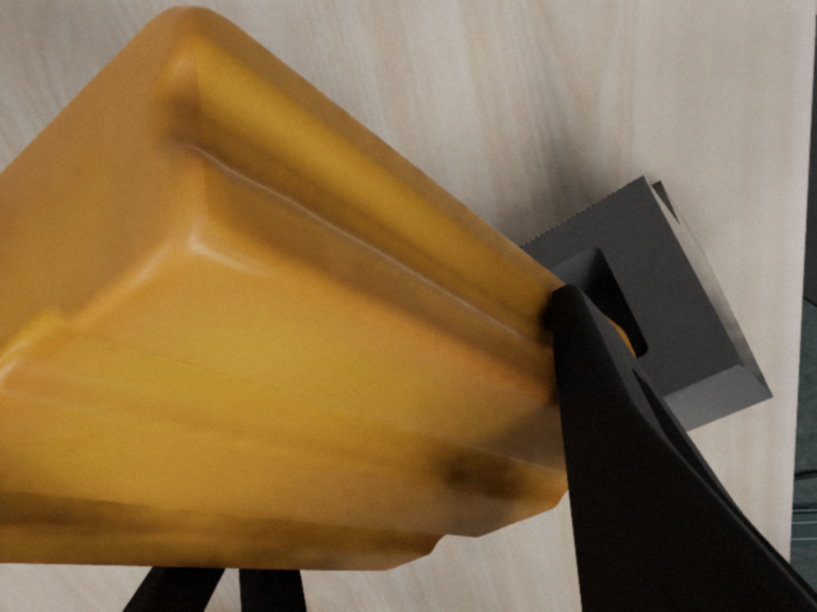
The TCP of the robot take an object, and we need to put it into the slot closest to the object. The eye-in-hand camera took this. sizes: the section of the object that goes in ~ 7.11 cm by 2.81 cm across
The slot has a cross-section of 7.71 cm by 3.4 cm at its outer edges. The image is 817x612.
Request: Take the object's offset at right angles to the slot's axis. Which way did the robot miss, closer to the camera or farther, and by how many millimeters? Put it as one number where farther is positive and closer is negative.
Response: -30.7 mm
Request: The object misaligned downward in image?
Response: Yes
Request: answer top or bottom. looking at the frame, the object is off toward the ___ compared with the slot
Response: bottom
